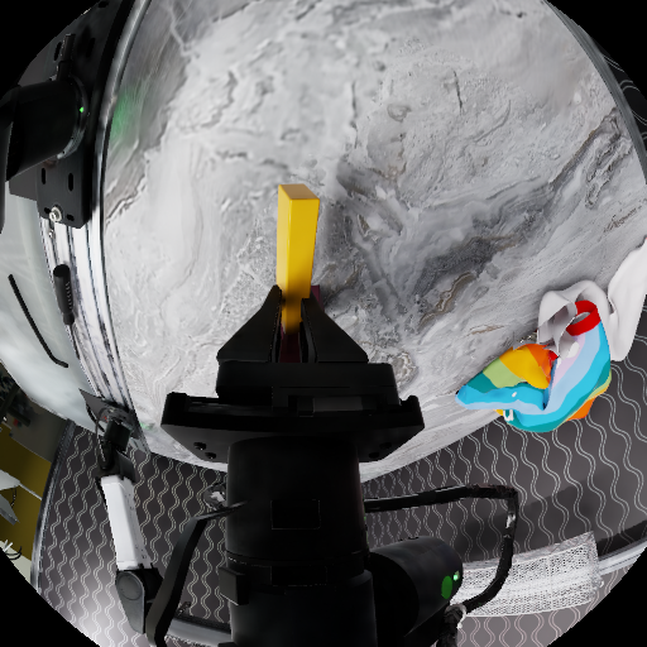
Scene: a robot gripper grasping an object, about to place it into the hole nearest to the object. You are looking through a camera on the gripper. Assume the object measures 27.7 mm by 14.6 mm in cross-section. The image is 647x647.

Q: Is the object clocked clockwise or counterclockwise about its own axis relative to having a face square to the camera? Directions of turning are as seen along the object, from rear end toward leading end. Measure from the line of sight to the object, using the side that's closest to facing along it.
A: counterclockwise
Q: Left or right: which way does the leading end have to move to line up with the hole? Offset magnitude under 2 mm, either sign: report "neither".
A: neither
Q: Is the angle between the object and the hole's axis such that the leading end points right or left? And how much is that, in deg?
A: left, 14.9°
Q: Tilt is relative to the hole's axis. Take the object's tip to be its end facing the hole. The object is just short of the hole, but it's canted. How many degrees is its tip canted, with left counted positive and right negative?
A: +14.9°
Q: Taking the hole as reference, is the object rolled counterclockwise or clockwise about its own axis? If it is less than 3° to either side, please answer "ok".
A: counterclockwise
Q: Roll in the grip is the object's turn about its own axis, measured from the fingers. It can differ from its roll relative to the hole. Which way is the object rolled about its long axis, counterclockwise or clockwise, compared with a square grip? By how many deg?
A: counterclockwise, 14.8°
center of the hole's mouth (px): [295, 335]
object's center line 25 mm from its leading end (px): [292, 290]
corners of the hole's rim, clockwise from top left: [284, 321], [309, 318], [308, 351], [280, 354]
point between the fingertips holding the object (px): [292, 295]
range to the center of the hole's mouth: 19.5 cm
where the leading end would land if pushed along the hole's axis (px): [296, 334]
